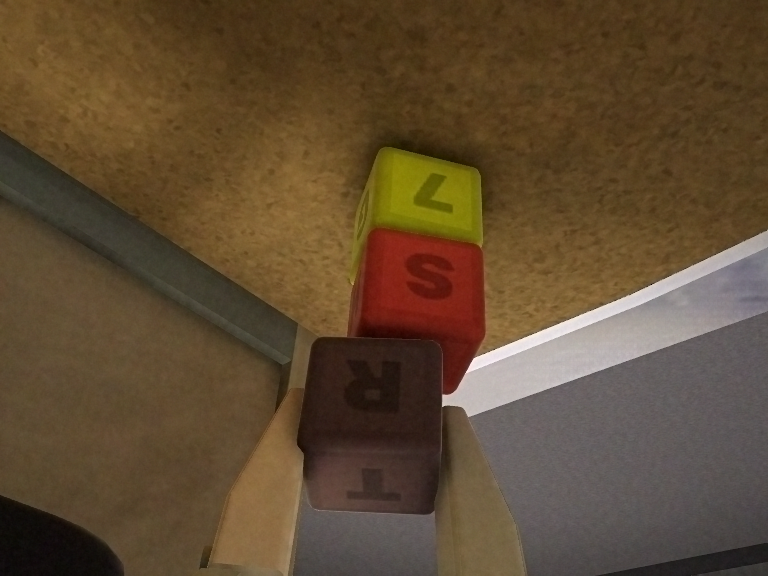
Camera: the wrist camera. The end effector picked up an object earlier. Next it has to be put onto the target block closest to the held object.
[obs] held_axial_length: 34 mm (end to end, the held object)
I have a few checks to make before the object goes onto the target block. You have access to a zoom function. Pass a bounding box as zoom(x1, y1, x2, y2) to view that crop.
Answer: zoom(240, 230, 550, 540)
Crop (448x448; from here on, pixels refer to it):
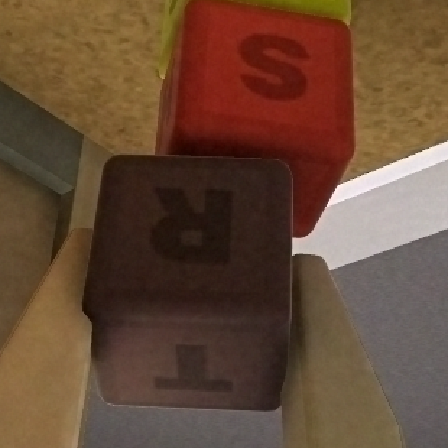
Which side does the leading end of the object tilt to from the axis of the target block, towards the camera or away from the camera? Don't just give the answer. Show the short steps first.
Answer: Leading end at [200, 205]
30 mm back along its center line: [189, 345]
If it were straight, that would be at [190, 353]
The difference has a component of 6.5 px towards the camera
At about 2.48 px/mm, that's 6.5 / 2.48 = 2.6 mm
Its back end leans asin(2.6 / 30) = 5° that way, so its leading end points away from the camera
Final answer: Away
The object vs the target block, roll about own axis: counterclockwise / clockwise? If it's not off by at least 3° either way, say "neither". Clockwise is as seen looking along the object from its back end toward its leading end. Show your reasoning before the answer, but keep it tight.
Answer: Across its leading end, its midline runs from [114, 202] to [286, 208]
Matched to the target block, that would run from [114, 191] to [284, 220]
So it's rolled about 13° counterclockwise
Final answer: Counterclockwise
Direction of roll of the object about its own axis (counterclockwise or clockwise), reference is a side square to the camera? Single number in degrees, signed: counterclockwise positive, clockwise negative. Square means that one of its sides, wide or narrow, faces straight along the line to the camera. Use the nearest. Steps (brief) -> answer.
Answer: Across its leading end, its midline runs from [114, 202] to [286, 208]
Square to the camera, that would run from [113, 198] to [286, 212]
So it's rolled about 4° counterclockwise
Final answer: 4
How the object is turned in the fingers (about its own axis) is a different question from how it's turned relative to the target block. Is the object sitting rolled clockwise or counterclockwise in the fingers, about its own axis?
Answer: Counterclockwise
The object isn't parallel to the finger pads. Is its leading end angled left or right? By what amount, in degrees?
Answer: 0°
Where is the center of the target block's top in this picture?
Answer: [248, 191]
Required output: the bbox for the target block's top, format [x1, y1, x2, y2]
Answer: [152, 131, 353, 243]
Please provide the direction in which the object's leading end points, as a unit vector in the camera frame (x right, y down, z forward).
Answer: [0.06, -0.73, 0.68]
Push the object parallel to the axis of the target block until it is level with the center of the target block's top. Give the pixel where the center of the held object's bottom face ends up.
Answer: [201, 187]
